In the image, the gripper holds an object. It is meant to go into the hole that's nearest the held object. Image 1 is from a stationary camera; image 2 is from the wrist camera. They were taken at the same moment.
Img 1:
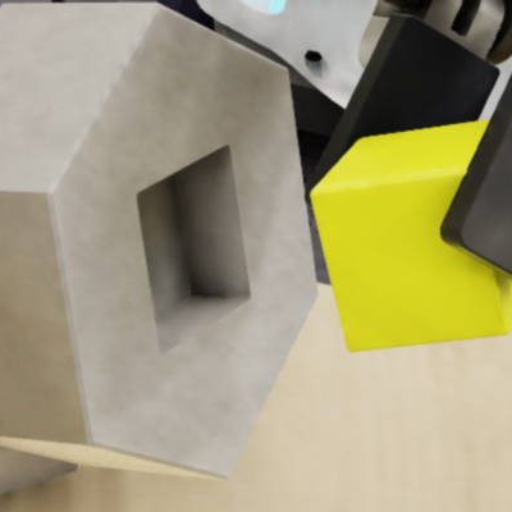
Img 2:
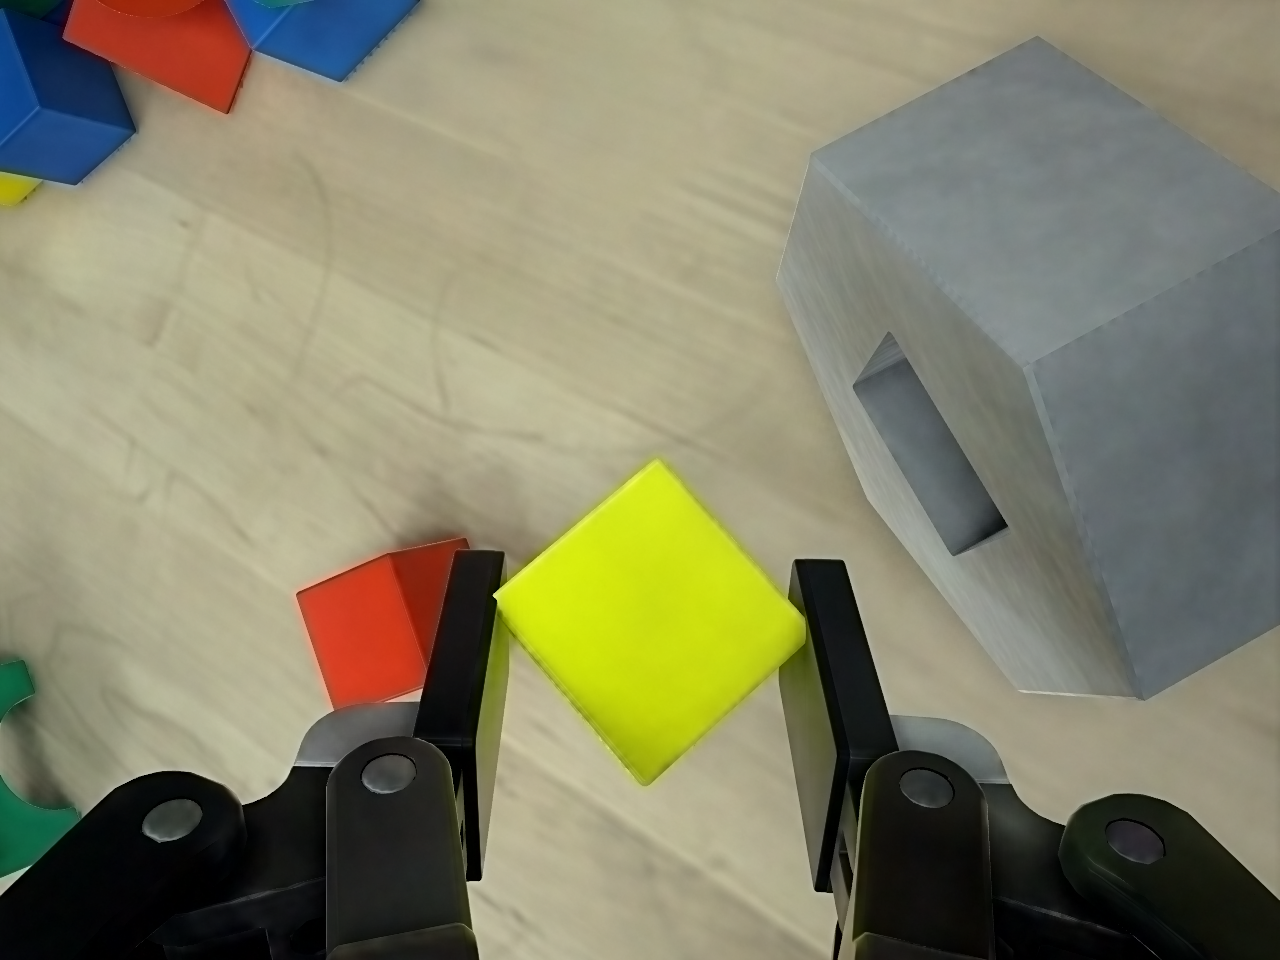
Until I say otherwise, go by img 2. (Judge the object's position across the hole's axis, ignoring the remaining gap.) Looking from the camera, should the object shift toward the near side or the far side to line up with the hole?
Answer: Far side
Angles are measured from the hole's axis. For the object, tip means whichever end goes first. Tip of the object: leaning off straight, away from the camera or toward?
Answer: Away
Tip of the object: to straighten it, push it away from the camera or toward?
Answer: Toward
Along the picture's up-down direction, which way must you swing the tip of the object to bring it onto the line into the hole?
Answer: Downward
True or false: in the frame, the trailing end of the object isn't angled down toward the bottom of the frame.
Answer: False
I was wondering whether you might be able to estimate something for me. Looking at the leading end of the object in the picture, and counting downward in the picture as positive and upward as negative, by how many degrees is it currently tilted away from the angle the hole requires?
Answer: -12°
